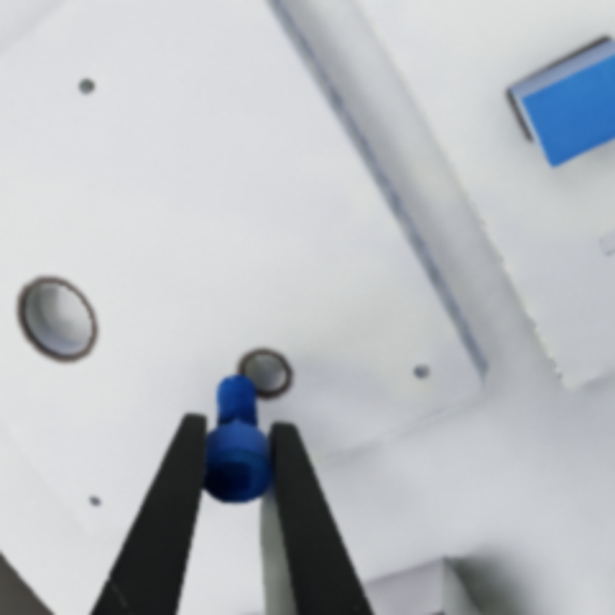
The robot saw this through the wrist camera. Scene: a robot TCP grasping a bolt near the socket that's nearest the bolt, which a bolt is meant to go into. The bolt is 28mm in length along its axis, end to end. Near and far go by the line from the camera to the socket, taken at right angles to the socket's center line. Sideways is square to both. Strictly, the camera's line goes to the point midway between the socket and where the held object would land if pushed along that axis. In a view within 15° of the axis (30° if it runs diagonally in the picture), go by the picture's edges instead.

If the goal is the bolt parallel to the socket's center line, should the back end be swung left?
Yes
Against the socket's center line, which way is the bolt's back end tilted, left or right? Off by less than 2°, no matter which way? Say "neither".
Right
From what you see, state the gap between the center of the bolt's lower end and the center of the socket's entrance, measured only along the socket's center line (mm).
8
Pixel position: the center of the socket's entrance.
[264, 374]
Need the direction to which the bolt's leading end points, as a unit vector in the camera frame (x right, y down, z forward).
[-0.09, -0.35, 0.93]
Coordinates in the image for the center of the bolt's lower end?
[236, 389]
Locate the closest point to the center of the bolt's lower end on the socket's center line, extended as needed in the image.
[255, 392]
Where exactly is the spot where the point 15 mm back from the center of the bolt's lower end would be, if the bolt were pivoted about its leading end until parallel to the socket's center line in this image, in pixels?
[214, 428]
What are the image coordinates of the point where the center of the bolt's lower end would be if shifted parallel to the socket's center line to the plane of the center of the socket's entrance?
[246, 372]
